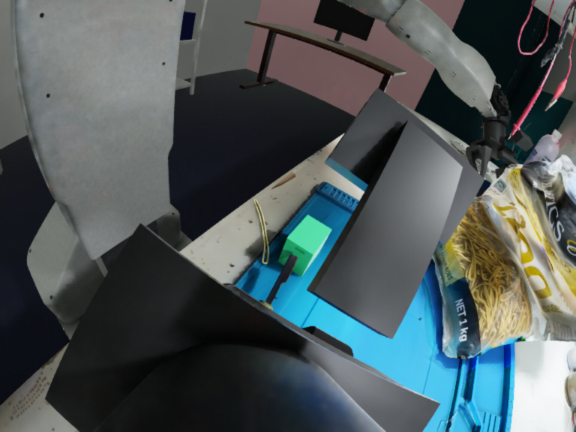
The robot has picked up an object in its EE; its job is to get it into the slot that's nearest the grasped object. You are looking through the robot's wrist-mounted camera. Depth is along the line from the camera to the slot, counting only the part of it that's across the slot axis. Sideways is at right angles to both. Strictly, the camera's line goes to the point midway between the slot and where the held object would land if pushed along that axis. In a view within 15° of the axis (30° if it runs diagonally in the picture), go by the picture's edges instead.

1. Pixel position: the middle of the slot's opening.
(299, 250)
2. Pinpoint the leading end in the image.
(294, 255)
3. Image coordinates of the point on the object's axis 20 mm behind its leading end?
(282, 276)
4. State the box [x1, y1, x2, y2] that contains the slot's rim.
[294, 246, 304, 254]
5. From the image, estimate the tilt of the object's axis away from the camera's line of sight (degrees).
57
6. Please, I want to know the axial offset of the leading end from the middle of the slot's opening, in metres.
0.007
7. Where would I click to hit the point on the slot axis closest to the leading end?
(294, 255)
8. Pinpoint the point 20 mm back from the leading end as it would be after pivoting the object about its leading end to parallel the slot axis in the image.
(280, 272)
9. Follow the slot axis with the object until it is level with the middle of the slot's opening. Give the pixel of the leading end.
(299, 249)
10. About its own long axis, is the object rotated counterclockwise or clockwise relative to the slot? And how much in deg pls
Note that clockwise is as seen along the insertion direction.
Hard to tell from this view: probably between 43° clockwise and 7° clockwise. A closer look or another angle would help.
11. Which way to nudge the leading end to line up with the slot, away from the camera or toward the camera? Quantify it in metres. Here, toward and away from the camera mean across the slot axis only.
0.000 m
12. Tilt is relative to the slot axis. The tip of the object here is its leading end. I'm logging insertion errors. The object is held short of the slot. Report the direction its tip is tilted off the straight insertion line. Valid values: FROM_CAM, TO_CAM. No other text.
TO_CAM
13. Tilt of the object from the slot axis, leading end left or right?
Left
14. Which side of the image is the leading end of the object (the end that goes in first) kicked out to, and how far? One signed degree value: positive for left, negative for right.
8°
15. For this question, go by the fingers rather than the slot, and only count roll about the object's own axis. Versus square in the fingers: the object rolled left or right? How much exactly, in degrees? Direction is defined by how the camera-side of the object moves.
Unclear from this view: probably between 33° left and 4° right. I'd look again from closer, or from another side.
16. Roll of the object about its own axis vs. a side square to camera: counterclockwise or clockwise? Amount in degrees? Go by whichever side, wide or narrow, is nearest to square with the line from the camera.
Unclear from this view: probably between 30° clockwise and 6° counterclockwise. I'd look again from closer, or from another side.
